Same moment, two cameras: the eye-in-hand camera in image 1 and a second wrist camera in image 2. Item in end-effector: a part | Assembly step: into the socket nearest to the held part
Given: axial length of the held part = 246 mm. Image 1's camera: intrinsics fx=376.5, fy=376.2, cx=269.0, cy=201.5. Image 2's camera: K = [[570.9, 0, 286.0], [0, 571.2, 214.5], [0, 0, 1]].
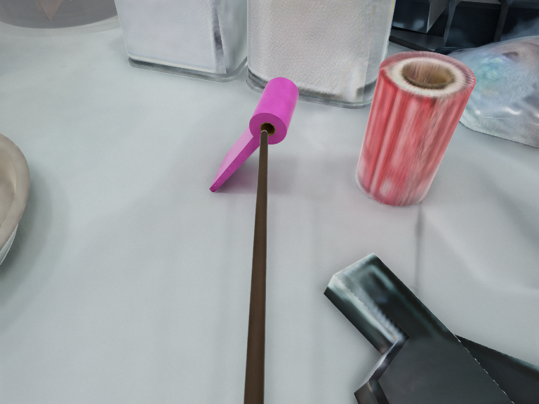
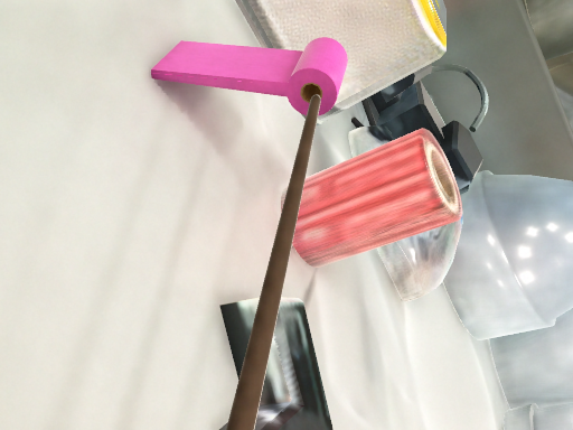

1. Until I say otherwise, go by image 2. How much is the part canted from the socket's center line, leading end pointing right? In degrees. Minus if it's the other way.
-5
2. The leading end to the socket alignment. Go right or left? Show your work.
Leading end at (316, 97), socket at (311, 93)
Gap along the axis ≈ 8.2 mm
Pushed straight in, it lands at (319, 89)
Its miss has a component of 6.1 px right
Scale that way ≈ 2.43 px/mm
Offset = 6.1 / 2.43 = 2.5 mm
Answer: Left
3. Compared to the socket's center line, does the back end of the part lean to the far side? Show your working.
Leading end at (316, 97)
50 mm back along its center line: (295, 187)
If it were straight, that would be at (292, 159)
The difference has a component of 26.7 px to the far side
At about 2.5 px/mm, that's 26.7 / 2.5 = 10.7 mm
Its back end leans asin(10.7 / 50) = 12° that way, so its leading end points to the near side
Answer: Yes
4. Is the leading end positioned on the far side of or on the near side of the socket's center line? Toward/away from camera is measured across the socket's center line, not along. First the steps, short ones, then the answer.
Image 2: leading end at (316, 97), socket at (311, 93)
Image 1: leading end at (264, 132), socket at (267, 129)
Let g be the gap along the axis, d the offset away from image 2's camera, and s the offset to the right in image 2
s ≈ 2.5 mm
In image 2 it looks 0.8 mm out along the axis: 0.43 g + 0.9 d - 0.01 s = 0.8
In image 1 it looks 2.1 mm out along the axis: 0.62 g + 0.43 d - 0.66 s = 2.1
Solving: g = 8.1 mm, d = -3.0 mm
Answer: Near side
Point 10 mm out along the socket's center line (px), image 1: (263, 140)
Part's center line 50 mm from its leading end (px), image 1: (261, 209)
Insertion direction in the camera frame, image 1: [0.22, -0.71, 0.66]
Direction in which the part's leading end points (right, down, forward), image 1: [0.02, -0.80, 0.60]
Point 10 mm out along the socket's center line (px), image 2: (307, 103)
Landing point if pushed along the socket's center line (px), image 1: (267, 123)
